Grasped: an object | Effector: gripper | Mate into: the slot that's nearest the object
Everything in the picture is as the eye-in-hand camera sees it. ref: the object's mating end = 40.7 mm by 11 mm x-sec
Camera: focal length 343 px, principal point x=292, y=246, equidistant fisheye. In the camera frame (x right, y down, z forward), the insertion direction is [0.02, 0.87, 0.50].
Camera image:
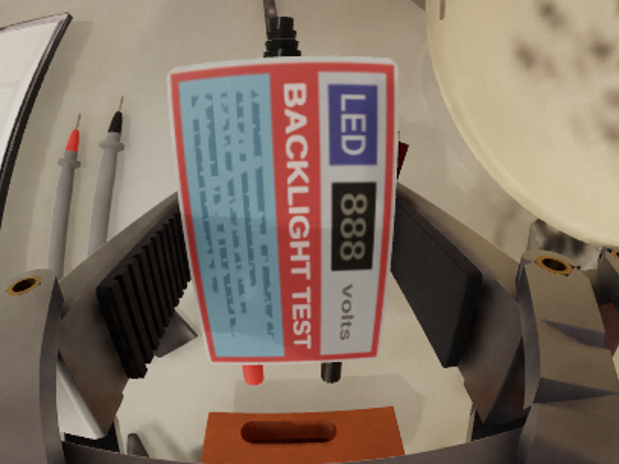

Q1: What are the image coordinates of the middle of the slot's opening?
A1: x=288, y=432

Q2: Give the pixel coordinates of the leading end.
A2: x=292, y=377

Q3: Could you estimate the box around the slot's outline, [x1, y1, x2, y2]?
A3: [240, 419, 336, 443]

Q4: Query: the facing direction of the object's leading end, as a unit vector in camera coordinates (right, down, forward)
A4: [0.03, 0.92, 0.39]

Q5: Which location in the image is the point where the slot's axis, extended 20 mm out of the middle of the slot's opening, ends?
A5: x=287, y=407

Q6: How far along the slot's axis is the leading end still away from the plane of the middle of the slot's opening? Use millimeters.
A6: 28.3 mm

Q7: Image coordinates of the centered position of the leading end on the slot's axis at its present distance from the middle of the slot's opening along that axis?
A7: x=286, y=395

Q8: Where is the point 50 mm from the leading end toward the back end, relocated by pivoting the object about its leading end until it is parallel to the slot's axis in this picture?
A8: x=289, y=272

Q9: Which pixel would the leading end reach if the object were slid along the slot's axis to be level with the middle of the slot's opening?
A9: x=293, y=415

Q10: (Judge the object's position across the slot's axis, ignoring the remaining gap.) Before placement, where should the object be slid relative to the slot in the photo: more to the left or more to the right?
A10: It should be slid more to the left.

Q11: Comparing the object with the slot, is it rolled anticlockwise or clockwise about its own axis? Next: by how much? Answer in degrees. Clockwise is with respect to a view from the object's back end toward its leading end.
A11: 0°

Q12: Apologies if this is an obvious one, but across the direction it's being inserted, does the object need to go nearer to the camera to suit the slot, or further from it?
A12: nearer

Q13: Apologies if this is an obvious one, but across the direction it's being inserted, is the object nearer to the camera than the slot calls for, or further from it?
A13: further

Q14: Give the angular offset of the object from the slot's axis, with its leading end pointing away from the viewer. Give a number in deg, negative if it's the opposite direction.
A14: -7

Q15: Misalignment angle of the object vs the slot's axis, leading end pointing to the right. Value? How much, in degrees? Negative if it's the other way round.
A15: 0
